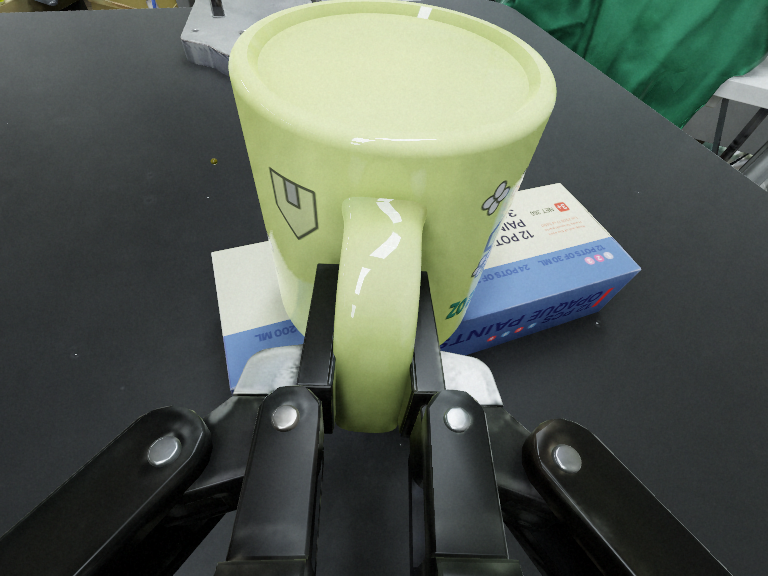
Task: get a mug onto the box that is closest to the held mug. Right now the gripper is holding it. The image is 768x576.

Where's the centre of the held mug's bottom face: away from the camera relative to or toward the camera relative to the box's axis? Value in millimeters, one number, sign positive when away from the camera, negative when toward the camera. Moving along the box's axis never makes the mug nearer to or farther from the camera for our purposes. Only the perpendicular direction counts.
-20.4
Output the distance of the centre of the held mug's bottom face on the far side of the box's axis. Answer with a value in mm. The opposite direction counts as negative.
-20.4
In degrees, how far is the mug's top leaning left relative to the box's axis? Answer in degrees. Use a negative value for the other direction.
0
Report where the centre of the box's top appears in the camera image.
(436, 260)
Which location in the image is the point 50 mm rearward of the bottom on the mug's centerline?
(383, 193)
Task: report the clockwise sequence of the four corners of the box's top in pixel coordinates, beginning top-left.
(209, 250), (561, 181), (645, 268), (228, 391)
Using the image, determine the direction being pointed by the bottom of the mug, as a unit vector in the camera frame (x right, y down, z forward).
[-0.07, 0.60, 0.80]
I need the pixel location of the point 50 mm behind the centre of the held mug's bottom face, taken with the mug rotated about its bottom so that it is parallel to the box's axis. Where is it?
(384, 194)
